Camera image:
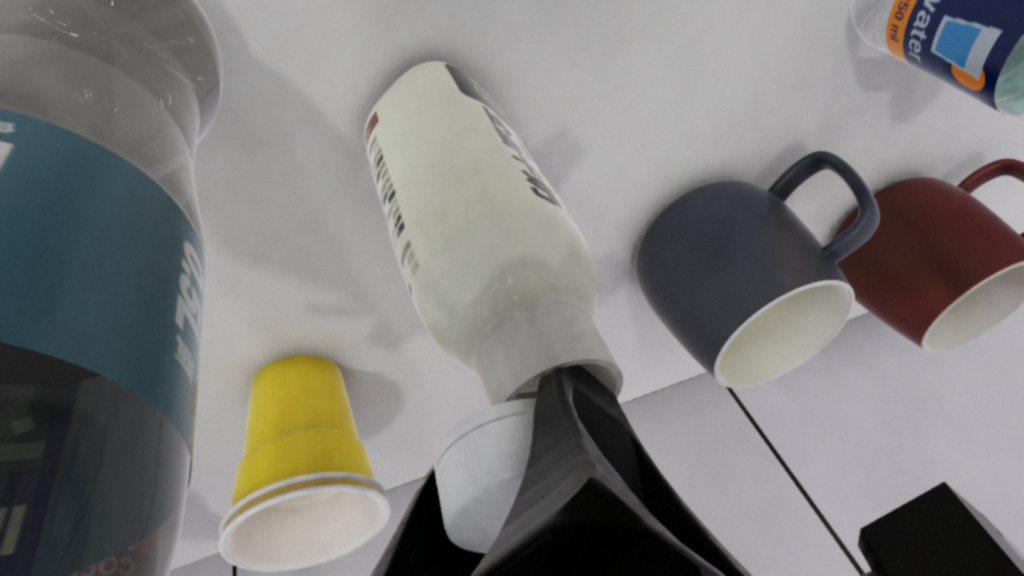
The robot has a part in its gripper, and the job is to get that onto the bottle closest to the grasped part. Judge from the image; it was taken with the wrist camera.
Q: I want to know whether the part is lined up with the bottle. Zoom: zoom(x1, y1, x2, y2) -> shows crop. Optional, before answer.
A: zoom(270, 146, 700, 576)
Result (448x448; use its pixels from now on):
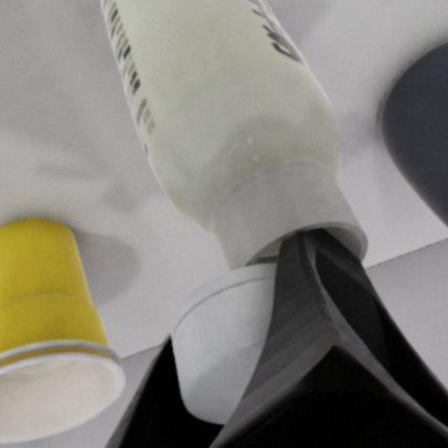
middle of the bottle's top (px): x=303, y=268
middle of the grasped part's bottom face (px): x=251, y=315
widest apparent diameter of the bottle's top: 142 px
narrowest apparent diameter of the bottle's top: 71 px
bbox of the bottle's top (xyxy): [236, 221, 368, 309]
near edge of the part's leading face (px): x=230, y=271
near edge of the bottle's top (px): x=291, y=230
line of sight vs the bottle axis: 61°
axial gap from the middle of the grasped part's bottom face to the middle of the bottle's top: 0.29 cm
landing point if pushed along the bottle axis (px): x=247, y=305
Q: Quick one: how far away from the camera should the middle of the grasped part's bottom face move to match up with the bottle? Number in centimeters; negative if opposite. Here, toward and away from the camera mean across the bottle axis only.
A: -0.58
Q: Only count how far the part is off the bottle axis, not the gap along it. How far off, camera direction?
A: 5.8 mm too far from the camera.
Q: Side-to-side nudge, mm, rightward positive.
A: 15.6 mm
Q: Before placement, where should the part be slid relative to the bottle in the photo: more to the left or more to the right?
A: It should be slid more to the right.
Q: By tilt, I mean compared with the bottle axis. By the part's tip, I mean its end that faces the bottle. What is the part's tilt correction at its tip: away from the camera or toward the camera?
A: The tip needs 5° toward the camera.
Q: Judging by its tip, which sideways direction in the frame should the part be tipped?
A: Left
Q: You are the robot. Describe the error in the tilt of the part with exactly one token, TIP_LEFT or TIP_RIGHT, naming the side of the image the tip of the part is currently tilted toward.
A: TIP_RIGHT
